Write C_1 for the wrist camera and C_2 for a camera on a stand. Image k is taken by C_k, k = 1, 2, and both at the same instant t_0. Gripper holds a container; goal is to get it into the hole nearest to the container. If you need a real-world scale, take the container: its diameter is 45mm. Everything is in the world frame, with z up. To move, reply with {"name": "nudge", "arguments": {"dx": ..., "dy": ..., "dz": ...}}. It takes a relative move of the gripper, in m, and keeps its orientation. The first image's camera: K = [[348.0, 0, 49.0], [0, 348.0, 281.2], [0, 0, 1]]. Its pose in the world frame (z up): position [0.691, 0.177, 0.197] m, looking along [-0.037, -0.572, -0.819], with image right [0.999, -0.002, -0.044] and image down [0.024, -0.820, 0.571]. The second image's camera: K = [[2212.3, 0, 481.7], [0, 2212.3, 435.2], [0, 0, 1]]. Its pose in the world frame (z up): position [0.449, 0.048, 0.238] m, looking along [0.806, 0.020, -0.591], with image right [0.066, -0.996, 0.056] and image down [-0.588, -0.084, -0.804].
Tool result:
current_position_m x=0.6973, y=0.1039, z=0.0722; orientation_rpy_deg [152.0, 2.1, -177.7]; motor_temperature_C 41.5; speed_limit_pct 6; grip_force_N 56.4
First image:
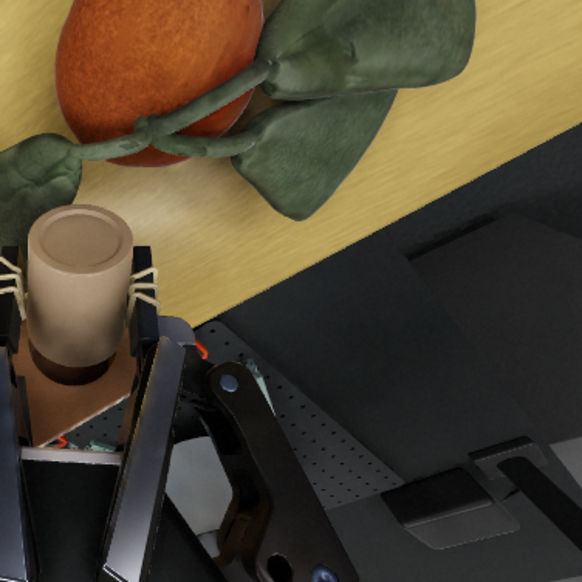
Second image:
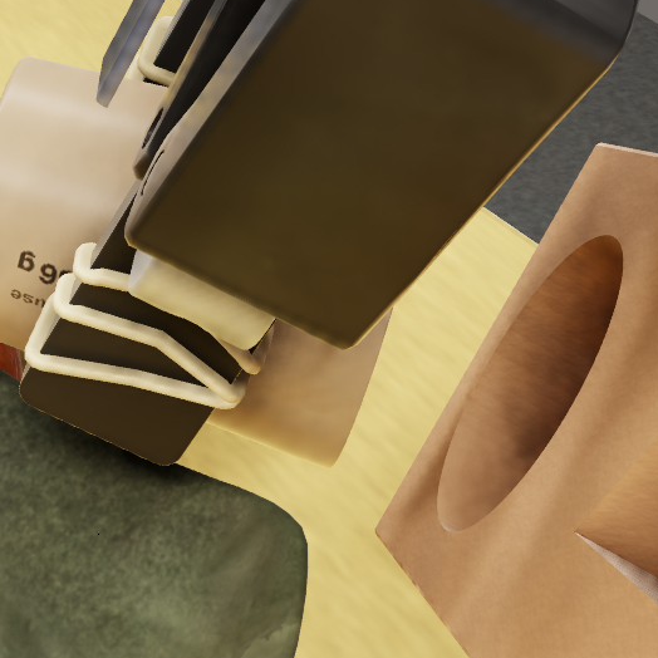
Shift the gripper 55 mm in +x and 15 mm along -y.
{"name": "nudge", "arguments": {"dx": 0.0550, "dy": -0.0150, "dz": 0.0000}}

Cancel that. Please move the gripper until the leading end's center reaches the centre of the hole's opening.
{"name": "nudge", "arguments": {"dx": -0.0005, "dy": -0.0208, "dz": -0.0096}}
